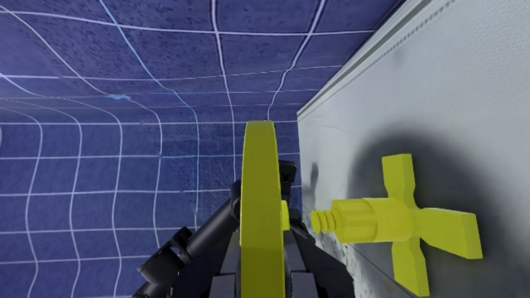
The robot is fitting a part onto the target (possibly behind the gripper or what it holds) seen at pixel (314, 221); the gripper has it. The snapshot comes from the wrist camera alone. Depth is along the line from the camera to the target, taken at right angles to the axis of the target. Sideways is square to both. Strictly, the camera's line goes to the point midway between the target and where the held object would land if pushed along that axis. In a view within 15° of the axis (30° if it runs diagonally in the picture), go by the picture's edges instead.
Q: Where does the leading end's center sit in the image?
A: (286,222)
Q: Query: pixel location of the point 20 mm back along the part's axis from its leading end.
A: (265,223)
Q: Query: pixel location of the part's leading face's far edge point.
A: (284,222)
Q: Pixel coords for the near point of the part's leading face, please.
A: (289,222)
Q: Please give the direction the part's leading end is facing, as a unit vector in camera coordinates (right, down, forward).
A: [1.00, -0.02, 0.02]
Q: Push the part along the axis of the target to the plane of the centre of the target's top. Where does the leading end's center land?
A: (314,221)
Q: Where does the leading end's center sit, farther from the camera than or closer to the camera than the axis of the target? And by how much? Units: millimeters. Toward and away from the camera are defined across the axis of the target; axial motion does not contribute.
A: Unclear from this view: somewhere between 6 mm closer and 8 mm farther. A closer look or another angle would help.
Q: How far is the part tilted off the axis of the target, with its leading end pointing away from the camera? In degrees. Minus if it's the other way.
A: -3
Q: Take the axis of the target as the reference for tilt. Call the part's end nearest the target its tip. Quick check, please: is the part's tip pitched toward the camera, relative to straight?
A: Yes
